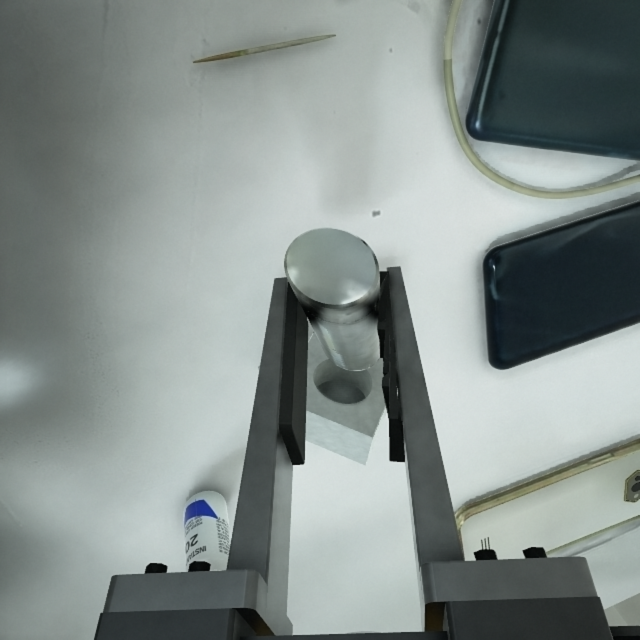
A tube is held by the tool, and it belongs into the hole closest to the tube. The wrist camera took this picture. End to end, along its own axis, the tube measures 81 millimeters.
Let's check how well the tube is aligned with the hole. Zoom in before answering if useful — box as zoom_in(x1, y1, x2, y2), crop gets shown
zoom_in(140, 140, 500, 500)
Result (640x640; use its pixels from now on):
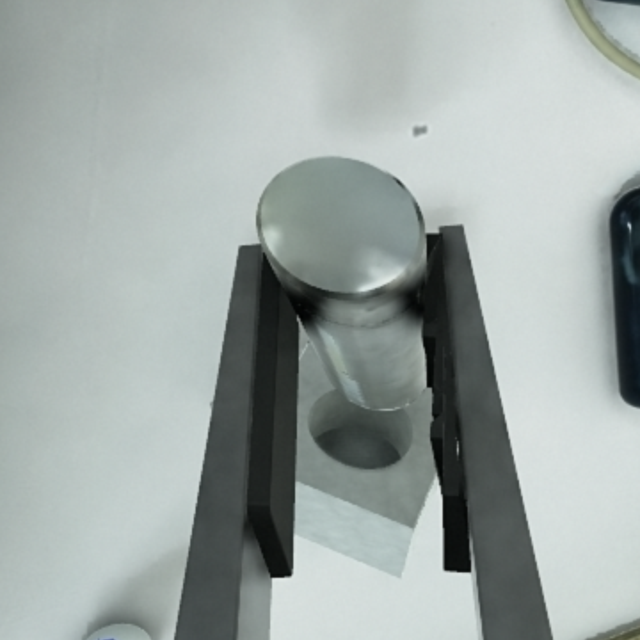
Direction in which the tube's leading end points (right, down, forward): [0.10, 0.30, 0.95]
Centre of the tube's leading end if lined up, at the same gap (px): (369, 367)
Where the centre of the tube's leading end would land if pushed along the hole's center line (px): (367, 424)
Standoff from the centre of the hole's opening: 23.7 mm
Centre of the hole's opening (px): (360, 426)
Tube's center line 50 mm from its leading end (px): (363, 287)
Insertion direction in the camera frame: [-0.05, 0.62, 0.79]

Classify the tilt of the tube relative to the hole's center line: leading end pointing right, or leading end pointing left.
Right

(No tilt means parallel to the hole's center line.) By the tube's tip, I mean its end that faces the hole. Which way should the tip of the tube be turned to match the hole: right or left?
Left

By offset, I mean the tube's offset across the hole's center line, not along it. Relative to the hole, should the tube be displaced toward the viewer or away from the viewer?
Toward the viewer
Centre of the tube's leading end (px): (376, 365)

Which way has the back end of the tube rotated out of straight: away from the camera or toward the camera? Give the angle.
Toward the camera, 22°
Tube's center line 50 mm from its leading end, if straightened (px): (403, 197)
